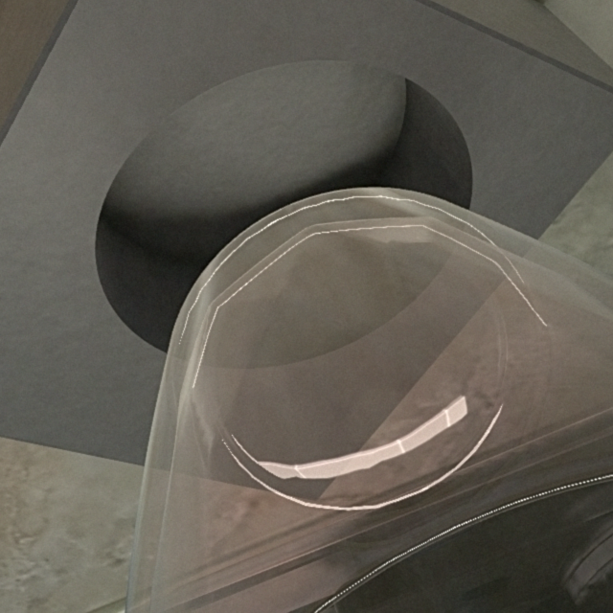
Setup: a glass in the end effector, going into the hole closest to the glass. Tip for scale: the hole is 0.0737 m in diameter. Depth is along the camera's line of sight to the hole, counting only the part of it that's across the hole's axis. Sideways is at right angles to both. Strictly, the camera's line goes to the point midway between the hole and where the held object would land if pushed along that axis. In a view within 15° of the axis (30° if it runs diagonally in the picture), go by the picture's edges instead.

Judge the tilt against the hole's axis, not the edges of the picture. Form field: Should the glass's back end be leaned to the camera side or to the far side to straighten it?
The back end should be leaned 20° to the far side.

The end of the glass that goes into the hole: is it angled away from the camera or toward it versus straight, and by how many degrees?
Away from the camera, 20°

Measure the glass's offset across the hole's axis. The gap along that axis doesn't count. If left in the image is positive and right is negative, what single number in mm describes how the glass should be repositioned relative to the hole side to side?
+0.9 mm

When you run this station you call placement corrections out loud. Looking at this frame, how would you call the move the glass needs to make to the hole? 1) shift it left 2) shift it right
1

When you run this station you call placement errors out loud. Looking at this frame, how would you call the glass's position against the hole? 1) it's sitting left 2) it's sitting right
2
